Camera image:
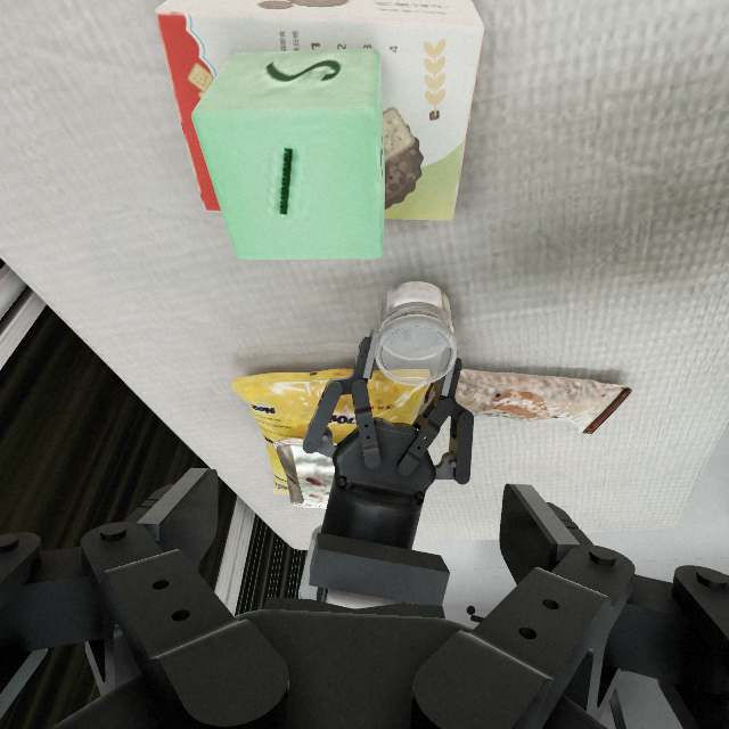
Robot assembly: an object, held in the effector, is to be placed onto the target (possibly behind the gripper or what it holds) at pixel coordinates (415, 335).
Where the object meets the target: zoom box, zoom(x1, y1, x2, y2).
zoom(350, 260, 490, 400)
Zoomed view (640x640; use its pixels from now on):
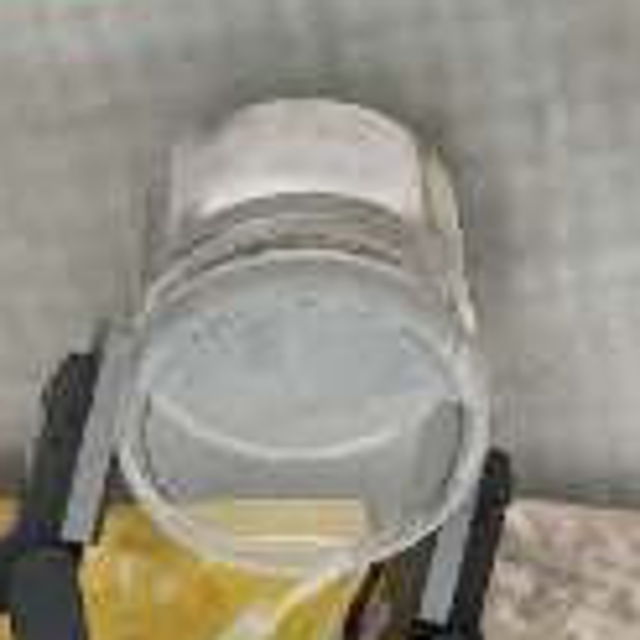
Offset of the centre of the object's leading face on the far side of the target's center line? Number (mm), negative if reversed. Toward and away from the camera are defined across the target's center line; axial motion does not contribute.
0.1
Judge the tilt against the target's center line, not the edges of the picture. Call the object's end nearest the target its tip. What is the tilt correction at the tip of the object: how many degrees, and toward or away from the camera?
11° toward the camera
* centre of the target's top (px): [301, 347]
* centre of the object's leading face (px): [299, 408]
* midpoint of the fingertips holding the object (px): [289, 383]
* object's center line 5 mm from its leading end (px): [300, 426]
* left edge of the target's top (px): [128, 354]
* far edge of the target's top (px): [305, 463]
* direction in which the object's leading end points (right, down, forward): [0.05, -0.61, 0.79]
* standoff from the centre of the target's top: 14.4 mm
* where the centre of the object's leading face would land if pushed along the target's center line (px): [297, 347]
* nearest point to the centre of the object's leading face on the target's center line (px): [303, 408]
